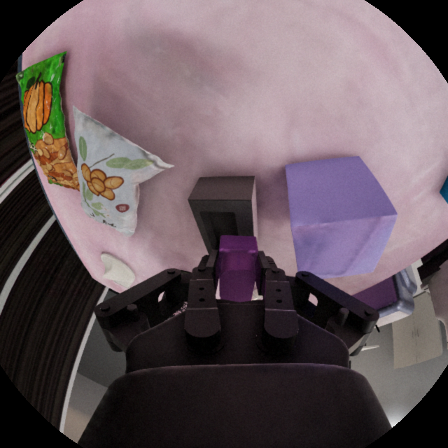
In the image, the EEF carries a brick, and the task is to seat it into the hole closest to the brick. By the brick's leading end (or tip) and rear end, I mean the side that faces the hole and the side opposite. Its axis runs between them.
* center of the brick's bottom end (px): (236, 263)
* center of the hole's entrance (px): (222, 236)
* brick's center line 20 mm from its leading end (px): (236, 279)
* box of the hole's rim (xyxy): [199, 211, 241, 255]
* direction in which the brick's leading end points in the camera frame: [0.05, -0.52, 0.85]
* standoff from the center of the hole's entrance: 21 mm
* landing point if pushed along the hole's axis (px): (239, 245)
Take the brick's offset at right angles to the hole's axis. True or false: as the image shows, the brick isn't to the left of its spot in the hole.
True
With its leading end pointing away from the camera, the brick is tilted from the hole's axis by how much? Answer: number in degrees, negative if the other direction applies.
18
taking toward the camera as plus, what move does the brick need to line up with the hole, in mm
+9 mm
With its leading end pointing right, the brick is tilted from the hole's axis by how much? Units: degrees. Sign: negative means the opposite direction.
-6
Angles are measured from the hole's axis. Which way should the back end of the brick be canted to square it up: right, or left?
It should be canted left.
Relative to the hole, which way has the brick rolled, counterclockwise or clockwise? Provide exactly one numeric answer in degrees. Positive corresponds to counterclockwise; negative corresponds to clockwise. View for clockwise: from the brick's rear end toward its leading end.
-8
